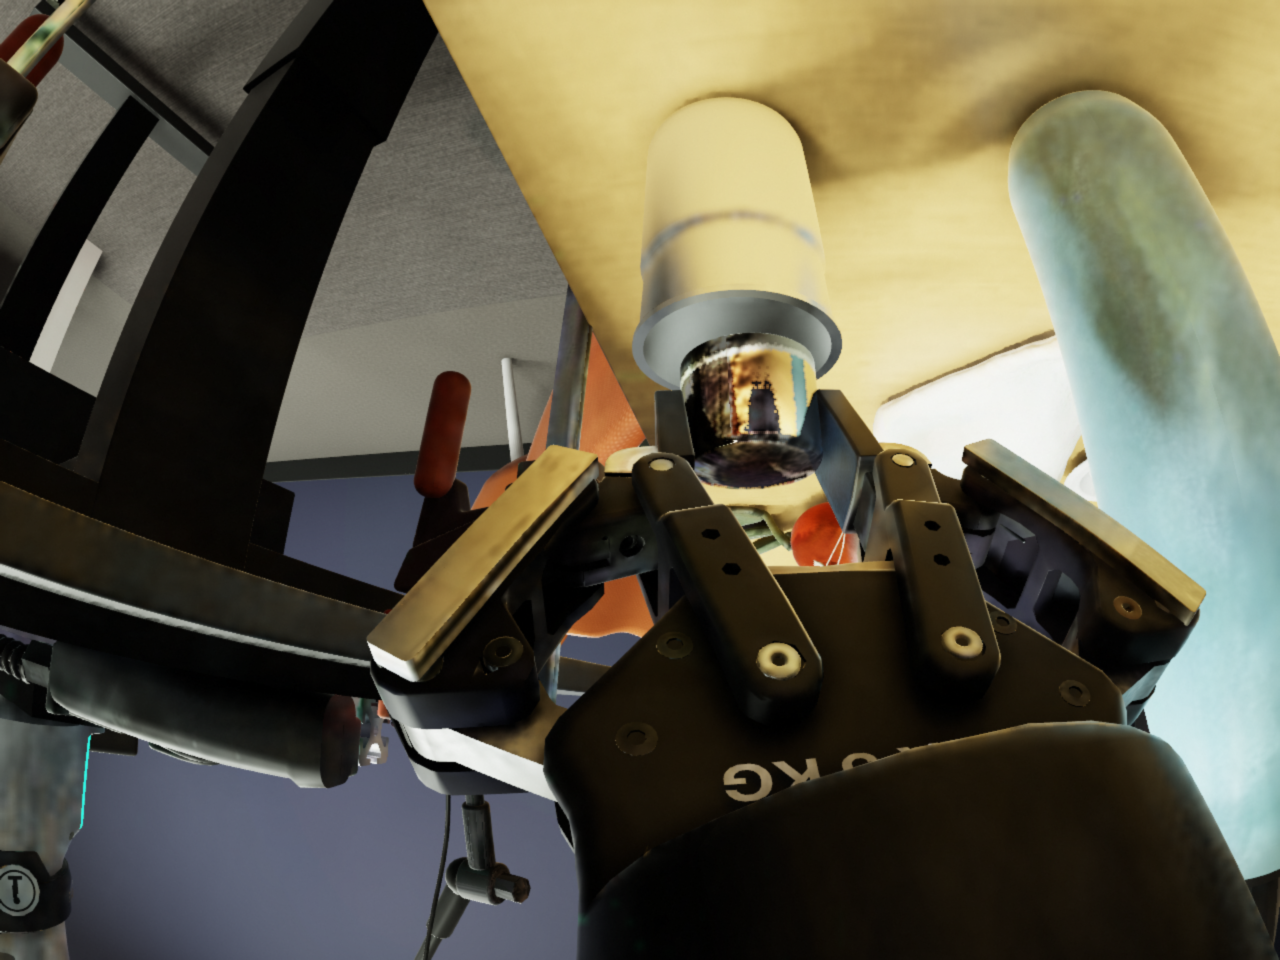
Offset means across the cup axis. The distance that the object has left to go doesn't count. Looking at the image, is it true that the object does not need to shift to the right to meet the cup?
Yes

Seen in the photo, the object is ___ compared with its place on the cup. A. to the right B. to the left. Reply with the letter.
A

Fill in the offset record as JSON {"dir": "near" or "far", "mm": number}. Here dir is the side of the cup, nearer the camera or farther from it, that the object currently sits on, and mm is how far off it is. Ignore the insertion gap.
{"dir": "far", "mm": 4.8}

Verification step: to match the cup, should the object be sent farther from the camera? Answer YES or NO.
NO
